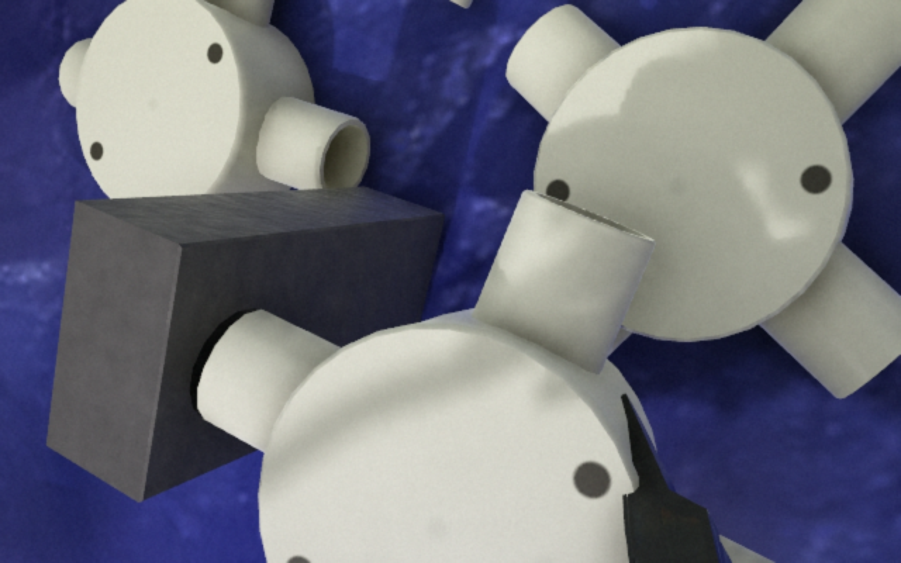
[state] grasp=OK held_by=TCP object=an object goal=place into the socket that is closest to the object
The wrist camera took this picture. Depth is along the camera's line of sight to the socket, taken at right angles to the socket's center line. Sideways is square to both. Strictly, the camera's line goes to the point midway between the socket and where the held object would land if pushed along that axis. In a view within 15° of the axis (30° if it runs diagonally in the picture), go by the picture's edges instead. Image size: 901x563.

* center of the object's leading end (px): [235, 364]
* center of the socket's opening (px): [235, 365]
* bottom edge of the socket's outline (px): [205, 420]
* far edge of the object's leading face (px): [258, 374]
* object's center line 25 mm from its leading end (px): [340, 418]
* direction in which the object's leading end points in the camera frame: [-0.88, -0.40, 0.26]
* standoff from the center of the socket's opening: 4.8 mm
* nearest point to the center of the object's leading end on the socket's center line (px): [252, 373]
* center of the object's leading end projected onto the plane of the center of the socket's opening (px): [218, 355]
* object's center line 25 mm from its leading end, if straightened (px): [333, 411]

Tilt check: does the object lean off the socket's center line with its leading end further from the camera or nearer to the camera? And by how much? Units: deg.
10.1° nearer

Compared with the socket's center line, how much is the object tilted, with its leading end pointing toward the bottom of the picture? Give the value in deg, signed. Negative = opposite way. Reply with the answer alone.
-1.3

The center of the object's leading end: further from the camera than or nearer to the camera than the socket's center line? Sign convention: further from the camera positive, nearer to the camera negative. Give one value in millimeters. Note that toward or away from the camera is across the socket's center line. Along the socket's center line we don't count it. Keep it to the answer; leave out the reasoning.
-6.9

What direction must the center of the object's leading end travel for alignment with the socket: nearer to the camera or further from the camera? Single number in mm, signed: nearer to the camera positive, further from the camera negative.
-6.9
